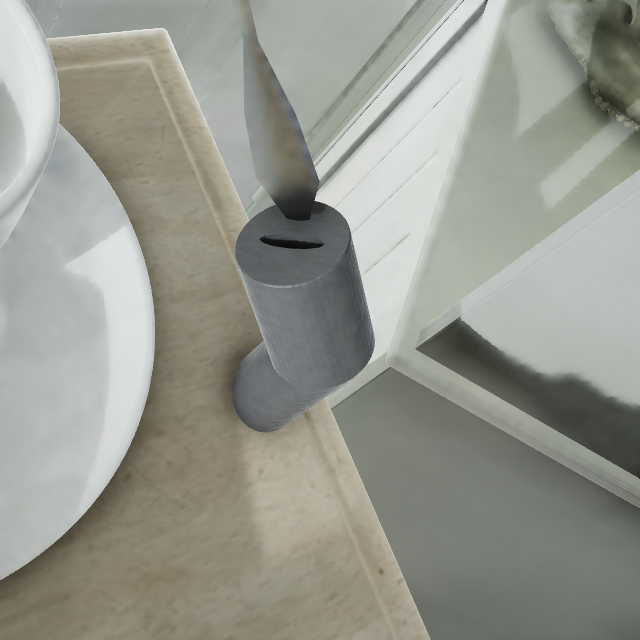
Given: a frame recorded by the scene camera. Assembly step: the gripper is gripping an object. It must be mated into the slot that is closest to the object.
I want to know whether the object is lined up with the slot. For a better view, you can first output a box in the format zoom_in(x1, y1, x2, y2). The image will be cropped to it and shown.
zoom_in(190, 0, 480, 290)
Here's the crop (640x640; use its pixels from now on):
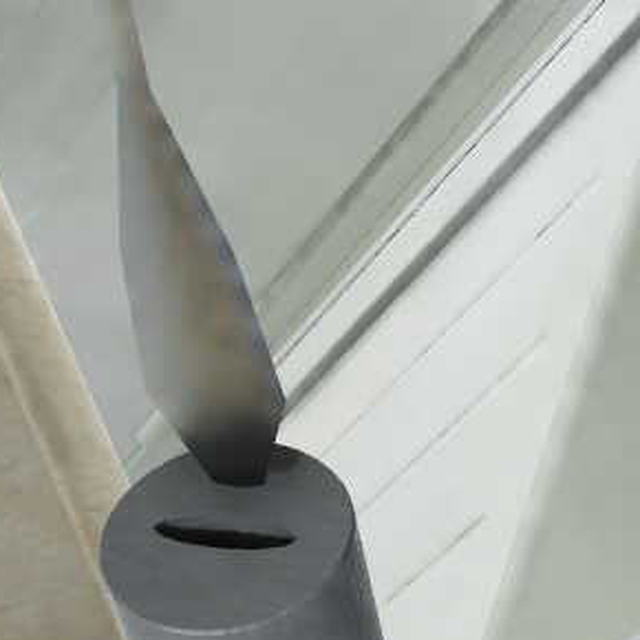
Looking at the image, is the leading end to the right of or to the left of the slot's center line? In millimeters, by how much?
3.3 mm right
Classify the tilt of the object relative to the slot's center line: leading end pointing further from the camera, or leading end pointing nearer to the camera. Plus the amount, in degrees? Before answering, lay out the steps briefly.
Leading end at (237, 482)
50 mm back along its center line: (157, 177)
If it were straight, that would be at (152, 176)
The difference has a component of 1.8 px nearer to the camera
At about 5.44 px/mm, that's 1.8 / 5.44 = 0.3 mm
Its back end leans asin(0.3 / 50) = 0° that way
So: 0°
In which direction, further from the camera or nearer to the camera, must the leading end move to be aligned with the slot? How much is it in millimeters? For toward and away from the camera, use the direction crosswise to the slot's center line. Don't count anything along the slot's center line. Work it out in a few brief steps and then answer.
Leading end at (237, 482), slot at (225, 532)
Gap along the axis ≈ 3.3 mm
Pushed straight in, it lands at (242, 499)
Its miss has a component of 27.2 px further from the camera
Scale that way ≈ 5.49 px/mm
Offset = 27.2 / 5.49 = 5.0 mm
So: 5.0 mm nearer
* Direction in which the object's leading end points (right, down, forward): [0.17, 0.62, 0.76]
